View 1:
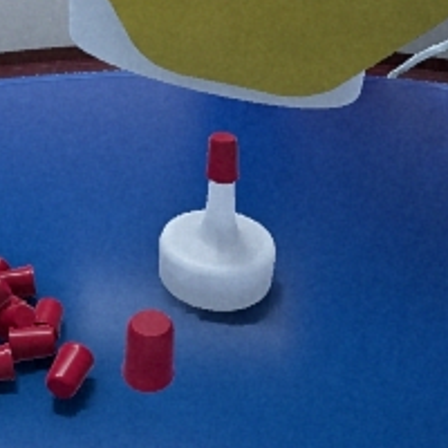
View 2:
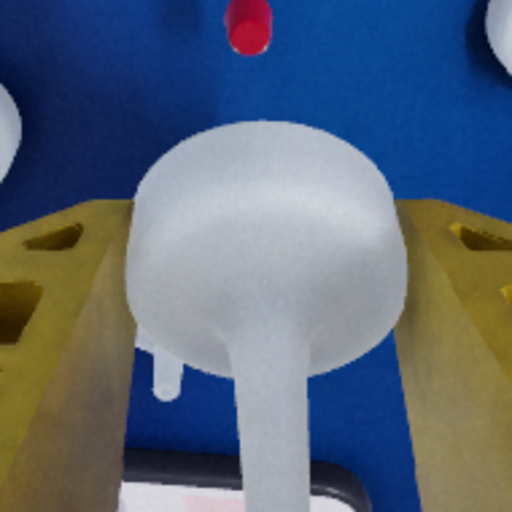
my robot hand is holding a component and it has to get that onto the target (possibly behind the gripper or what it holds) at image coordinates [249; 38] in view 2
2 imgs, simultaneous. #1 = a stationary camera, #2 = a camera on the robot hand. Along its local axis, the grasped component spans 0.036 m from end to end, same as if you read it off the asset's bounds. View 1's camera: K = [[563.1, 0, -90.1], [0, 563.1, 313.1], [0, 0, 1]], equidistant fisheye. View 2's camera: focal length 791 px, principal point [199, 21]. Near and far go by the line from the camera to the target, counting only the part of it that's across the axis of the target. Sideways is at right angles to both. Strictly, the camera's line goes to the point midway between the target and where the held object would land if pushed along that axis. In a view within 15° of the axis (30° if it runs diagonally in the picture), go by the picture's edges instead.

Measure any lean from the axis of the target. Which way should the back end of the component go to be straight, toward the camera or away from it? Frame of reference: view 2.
Toward the camera, by 9°.
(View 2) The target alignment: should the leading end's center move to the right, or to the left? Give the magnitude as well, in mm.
0 mm
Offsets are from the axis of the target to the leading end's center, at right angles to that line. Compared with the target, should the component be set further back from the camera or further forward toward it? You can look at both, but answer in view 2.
Further forward
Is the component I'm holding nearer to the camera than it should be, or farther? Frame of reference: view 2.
It's farther than it should be.
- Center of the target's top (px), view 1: [150, 322]
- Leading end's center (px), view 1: [216, 48]
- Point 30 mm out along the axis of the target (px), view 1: [149, 124]
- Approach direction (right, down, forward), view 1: [0.24, 0.76, 0.61]
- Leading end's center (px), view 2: [262, 223]
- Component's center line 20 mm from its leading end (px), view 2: [270, 368]
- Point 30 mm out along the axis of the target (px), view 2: [255, 129]
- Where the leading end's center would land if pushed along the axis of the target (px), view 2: [252, 82]
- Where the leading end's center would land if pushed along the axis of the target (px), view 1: [204, 325]
